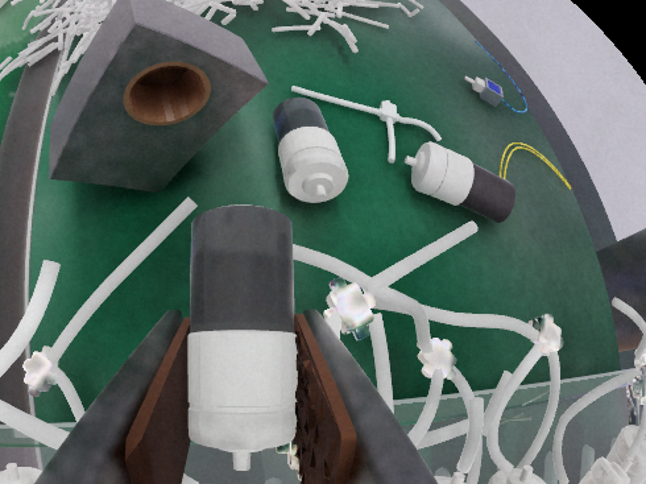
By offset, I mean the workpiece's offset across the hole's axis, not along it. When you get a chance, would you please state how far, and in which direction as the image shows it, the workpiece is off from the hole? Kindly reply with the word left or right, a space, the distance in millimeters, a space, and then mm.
right 10.1 mm

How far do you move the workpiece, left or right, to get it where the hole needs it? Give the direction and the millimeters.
10.1 mm left

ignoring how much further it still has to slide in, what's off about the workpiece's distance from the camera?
it's too close

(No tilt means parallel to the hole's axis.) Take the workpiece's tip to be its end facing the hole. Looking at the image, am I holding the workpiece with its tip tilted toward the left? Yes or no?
No

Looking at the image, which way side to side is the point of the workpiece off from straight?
Right

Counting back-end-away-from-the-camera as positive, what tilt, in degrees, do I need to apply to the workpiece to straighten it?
-6 degrees

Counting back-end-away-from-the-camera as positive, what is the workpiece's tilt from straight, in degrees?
6 degrees

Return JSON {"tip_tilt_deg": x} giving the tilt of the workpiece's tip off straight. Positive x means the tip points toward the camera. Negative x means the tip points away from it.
{"tip_tilt_deg": 6}
